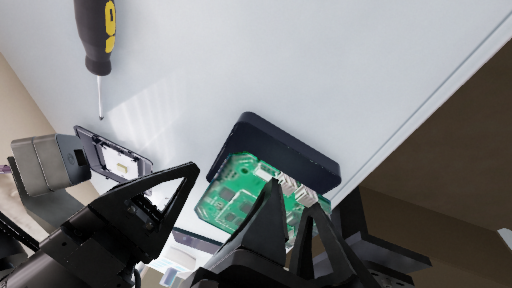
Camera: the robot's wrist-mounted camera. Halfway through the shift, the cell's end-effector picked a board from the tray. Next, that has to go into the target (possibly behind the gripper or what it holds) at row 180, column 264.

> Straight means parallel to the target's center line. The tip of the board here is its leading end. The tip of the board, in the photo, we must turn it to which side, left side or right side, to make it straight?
right
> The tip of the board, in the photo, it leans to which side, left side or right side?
left
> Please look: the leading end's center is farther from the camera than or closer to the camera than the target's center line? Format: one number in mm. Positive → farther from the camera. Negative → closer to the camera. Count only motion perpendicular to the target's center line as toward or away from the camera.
7
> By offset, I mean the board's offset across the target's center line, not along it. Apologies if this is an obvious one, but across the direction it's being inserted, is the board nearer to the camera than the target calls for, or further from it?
further
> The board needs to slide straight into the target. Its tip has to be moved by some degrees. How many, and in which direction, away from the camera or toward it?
11 degrees, toward the camera.
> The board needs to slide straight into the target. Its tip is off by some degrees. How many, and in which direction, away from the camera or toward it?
11 degrees, away from the camera.
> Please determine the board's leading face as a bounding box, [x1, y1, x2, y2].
[190, 144, 339, 254]
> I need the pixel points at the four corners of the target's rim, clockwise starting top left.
(239, 118), (344, 180), (280, 219), (204, 180)
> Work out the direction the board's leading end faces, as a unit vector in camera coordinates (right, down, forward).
[0.15, -0.50, 0.85]
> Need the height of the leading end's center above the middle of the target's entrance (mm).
30
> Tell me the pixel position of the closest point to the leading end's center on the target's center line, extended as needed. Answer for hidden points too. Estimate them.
(257, 205)
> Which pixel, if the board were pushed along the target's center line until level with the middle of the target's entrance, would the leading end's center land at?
(264, 184)
